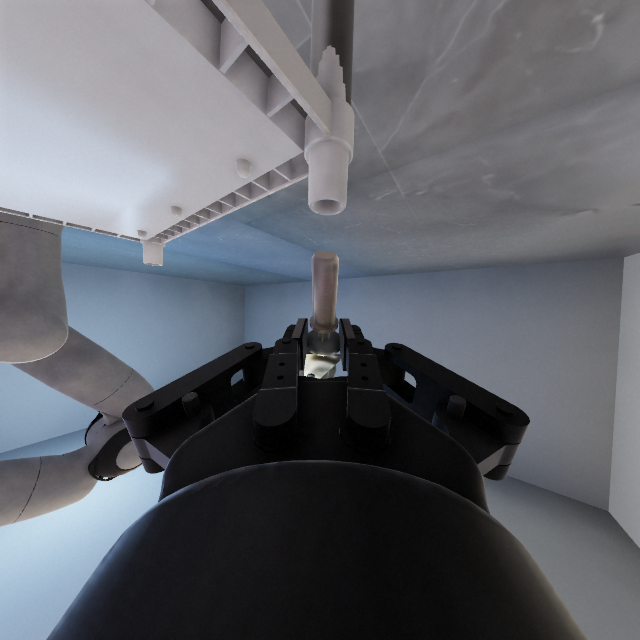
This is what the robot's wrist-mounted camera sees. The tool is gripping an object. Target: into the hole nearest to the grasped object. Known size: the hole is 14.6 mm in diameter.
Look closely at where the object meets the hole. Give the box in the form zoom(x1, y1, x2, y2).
zoom(240, 150, 430, 340)
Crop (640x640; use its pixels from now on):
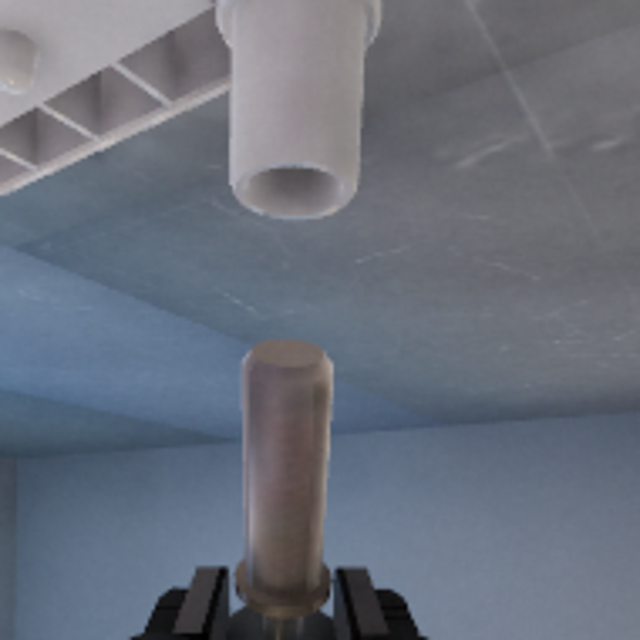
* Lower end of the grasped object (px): [287, 352]
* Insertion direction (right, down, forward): [0.03, -1.00, -0.04]
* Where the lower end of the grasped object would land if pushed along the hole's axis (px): [292, 183]

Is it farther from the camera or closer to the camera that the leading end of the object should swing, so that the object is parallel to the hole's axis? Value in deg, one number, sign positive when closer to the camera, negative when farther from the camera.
-37

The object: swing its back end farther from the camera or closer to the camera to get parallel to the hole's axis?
Closer
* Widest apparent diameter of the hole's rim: 97 px
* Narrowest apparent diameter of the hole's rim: 47 px
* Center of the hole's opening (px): [293, 192]
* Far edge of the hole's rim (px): [293, 215]

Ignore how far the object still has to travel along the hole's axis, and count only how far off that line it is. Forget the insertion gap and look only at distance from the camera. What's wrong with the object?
Too close to the camera.

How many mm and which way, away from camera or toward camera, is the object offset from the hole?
2.9 mm toward the camera.
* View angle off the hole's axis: 64 degrees
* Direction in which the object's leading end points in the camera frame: [0.02, -0.78, -0.63]
